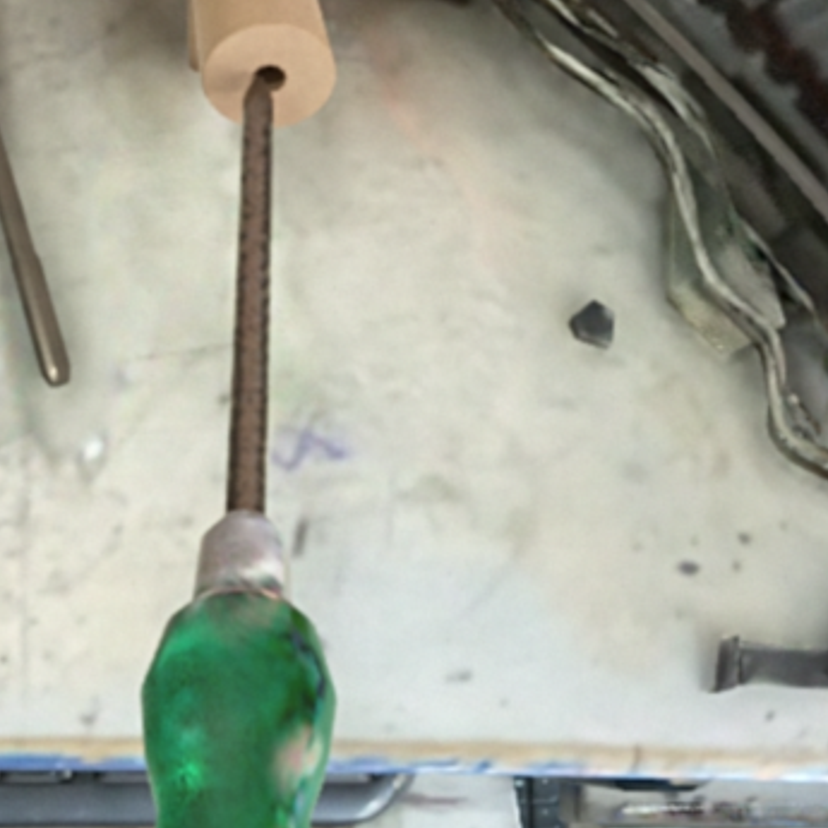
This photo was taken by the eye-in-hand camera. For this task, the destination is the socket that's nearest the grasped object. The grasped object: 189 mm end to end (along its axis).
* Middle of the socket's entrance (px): [268, 78]
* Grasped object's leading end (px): [258, 79]
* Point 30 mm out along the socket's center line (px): [288, 186]
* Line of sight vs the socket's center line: 34°
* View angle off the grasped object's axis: 34°
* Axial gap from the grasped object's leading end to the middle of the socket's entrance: 0.9 mm
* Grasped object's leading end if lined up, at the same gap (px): [269, 81]
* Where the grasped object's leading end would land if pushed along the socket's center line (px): [258, 76]
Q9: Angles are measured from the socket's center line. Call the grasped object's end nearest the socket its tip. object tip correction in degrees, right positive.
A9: -6
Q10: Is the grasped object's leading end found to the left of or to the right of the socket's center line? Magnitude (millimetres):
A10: 1.7 mm left
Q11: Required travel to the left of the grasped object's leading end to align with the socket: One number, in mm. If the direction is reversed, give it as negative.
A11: -1.7
